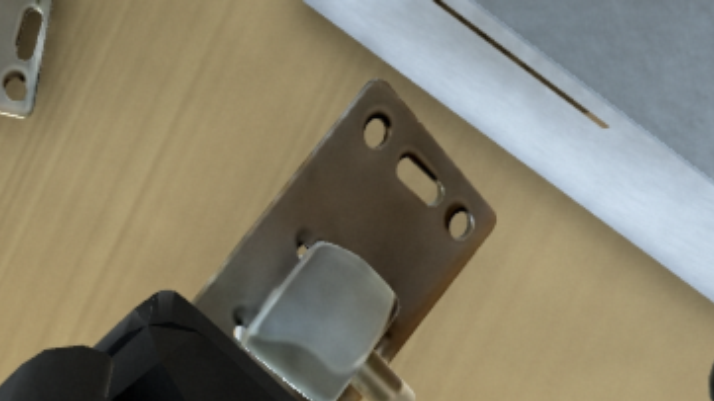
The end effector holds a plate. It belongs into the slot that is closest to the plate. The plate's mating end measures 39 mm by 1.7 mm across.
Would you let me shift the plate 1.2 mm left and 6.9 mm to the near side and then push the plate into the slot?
Not yet. That move goes the wrong way. Tilt the plate's rear end 3° right and 7° to the far side, pivoting on its leading end. Turn it 21° counterclockwise, as seen from its rear end. Shift the plate 1.2 mm left and 6.9 mm to the far side. Then guide it straight in.
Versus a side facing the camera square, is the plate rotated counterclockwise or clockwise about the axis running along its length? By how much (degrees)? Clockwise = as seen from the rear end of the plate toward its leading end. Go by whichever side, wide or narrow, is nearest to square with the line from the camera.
33° clockwise
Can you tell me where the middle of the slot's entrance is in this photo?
[501, 48]
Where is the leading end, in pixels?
[441, 146]
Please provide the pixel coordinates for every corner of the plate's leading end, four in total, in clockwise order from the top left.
[375, 73], [381, 73], [502, 213], [496, 212]
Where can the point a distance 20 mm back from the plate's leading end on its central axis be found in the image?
[372, 234]
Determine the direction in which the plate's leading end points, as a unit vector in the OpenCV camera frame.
[0.62, -0.79, 0.05]
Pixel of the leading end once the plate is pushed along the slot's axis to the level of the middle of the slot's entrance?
[514, 42]
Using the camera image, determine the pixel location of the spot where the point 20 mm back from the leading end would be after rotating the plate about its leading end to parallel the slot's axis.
[375, 240]
